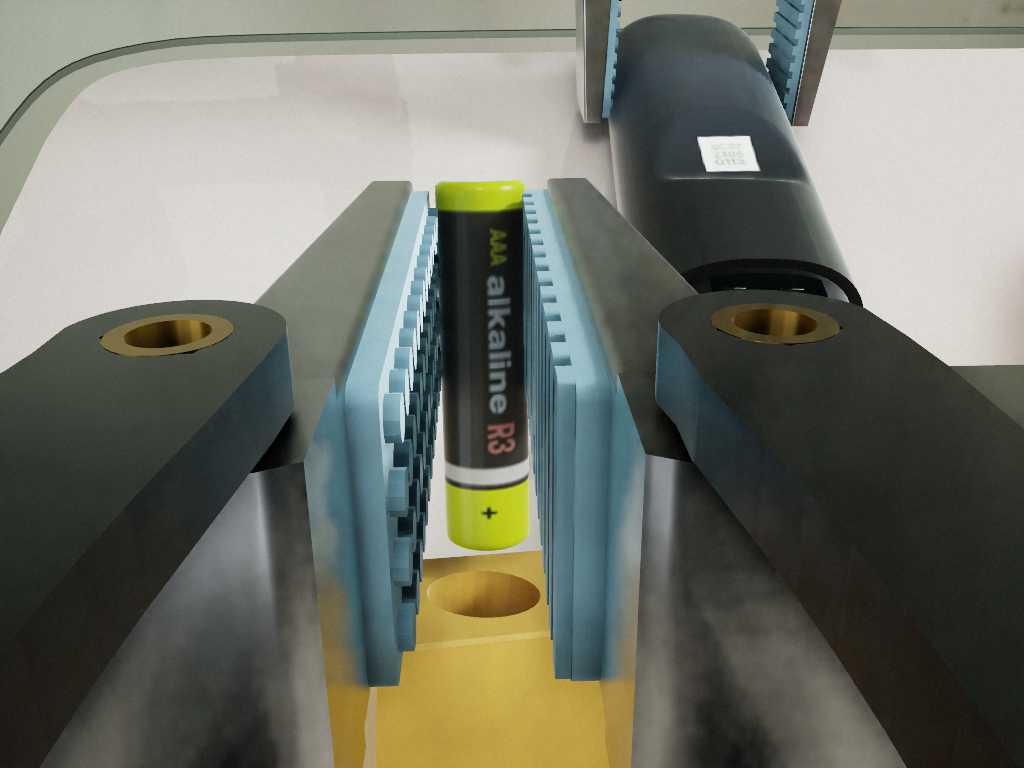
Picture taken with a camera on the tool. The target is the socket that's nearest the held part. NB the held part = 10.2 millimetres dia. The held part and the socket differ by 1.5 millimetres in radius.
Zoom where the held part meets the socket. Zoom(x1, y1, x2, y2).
zoom(200, 228, 740, 768)
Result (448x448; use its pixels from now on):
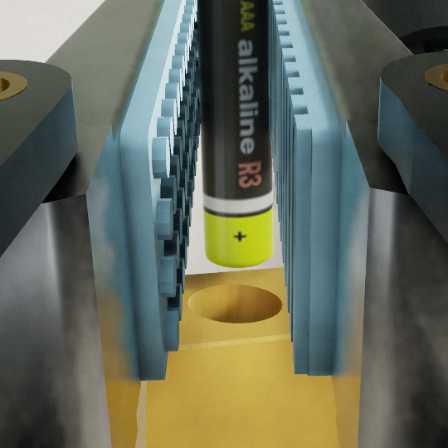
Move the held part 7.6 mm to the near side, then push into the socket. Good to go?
No. Swing the held part's tail end 3° right and 2° to the far side, pivoting on its leading end. Then make that move, and push it straight in.
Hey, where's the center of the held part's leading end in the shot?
(239, 262)
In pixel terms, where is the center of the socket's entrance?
(235, 302)
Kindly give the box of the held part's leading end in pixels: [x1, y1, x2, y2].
[205, 249, 272, 276]
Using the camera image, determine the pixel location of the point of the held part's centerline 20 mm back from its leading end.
(236, 132)
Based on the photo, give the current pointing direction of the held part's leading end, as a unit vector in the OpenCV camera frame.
[0.01, 0.97, 0.24]
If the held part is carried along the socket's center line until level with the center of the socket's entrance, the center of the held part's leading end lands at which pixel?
(238, 282)
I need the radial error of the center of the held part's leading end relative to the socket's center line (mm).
7.7
